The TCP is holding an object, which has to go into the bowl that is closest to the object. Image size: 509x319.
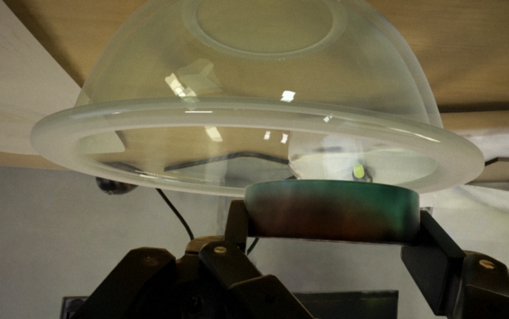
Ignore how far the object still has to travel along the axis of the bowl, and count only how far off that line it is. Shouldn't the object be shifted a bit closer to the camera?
No
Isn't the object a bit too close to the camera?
Yes
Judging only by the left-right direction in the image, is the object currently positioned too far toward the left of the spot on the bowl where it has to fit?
No
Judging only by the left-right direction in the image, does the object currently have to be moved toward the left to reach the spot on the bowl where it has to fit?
Yes
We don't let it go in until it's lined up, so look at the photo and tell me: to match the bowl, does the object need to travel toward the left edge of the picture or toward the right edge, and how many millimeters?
Toward the left edge, 30.9 mm
